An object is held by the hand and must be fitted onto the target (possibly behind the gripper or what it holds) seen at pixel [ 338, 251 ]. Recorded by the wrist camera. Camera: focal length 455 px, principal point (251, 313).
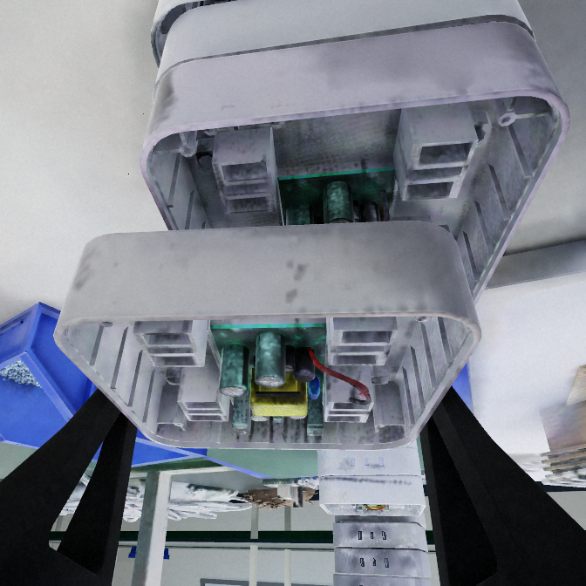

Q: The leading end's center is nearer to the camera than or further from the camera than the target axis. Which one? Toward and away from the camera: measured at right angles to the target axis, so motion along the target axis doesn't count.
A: Further

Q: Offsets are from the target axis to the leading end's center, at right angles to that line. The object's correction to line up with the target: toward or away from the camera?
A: Toward

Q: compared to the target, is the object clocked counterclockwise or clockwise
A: clockwise

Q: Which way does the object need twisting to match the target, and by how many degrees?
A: Counterclockwise, 3°

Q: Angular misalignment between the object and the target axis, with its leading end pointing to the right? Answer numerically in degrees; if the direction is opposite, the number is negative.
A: 0

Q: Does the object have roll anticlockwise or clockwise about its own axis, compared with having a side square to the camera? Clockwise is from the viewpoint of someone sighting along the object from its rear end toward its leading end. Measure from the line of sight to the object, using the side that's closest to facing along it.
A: Anticlockwise

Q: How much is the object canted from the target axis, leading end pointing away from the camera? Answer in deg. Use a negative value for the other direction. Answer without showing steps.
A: 3

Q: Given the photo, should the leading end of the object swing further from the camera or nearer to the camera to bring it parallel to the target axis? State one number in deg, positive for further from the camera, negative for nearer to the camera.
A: -3

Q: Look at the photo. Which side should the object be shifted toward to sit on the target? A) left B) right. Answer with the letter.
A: B

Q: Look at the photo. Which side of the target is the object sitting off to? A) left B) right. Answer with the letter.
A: A

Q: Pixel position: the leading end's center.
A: (271, 329)

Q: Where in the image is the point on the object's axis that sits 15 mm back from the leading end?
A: (269, 373)

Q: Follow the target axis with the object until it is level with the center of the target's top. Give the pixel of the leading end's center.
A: (271, 287)
